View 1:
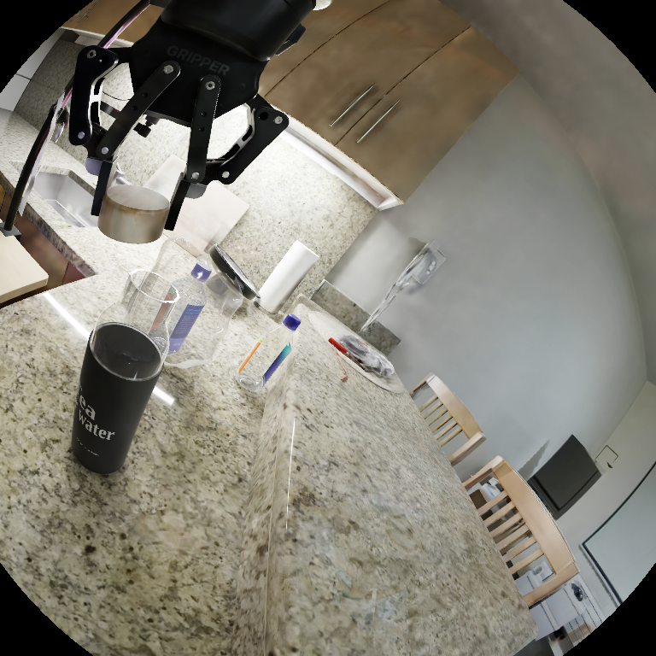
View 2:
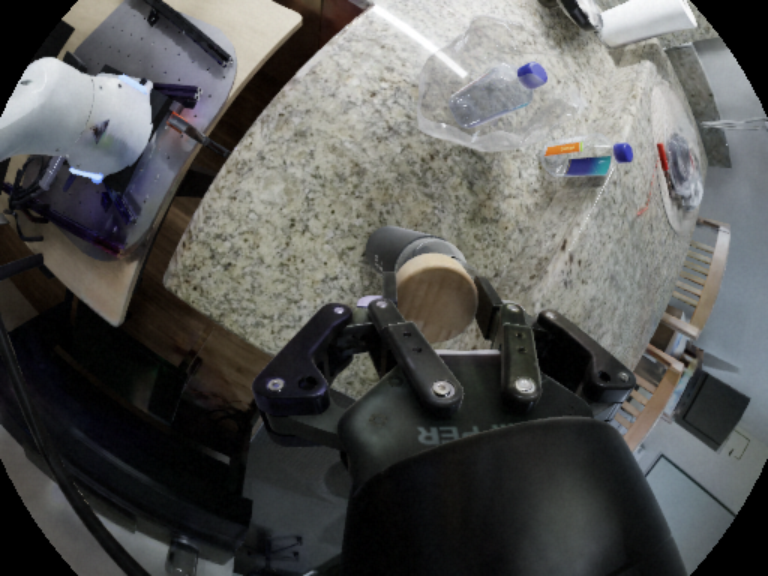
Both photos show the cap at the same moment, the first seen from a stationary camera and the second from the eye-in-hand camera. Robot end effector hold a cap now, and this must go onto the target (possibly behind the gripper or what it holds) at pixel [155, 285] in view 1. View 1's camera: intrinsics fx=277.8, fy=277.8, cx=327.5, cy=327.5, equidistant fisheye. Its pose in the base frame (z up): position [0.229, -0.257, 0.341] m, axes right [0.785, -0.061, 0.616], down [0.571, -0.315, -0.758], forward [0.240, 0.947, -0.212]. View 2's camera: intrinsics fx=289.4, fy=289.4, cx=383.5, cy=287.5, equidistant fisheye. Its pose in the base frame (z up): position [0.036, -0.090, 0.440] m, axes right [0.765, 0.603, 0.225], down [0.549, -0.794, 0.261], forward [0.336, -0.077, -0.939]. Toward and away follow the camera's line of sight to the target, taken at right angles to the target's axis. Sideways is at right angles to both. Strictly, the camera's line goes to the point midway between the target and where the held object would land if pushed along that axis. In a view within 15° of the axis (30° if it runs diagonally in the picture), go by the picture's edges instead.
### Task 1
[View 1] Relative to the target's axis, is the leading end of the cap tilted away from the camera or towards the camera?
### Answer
away

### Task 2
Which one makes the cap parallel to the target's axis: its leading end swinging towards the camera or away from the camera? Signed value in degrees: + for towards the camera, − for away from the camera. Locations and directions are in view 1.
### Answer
10

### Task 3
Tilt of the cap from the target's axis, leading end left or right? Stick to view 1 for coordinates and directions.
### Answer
right
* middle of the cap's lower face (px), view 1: (130, 227)
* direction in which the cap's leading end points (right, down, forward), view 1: [-0.52, 0.72, 0.46]
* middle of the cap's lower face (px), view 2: (431, 290)
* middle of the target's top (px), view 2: (459, 290)
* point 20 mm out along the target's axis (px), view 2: (472, 297)
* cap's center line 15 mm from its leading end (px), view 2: (434, 301)
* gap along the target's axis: 29.2 mm
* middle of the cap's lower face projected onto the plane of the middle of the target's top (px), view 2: (415, 279)
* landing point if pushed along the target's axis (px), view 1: (113, 262)

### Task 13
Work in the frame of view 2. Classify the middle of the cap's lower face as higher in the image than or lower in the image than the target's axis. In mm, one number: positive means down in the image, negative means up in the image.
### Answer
-10.2

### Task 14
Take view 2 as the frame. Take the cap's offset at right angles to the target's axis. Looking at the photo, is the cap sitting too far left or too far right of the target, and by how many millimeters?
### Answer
Too far left, 35.8 mm

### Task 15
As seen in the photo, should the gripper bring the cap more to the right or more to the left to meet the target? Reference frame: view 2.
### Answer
It should bring it more to the right.

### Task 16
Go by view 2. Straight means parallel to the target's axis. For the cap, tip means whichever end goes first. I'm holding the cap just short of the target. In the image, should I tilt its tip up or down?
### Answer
Down

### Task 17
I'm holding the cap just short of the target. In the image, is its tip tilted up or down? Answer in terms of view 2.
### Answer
Up
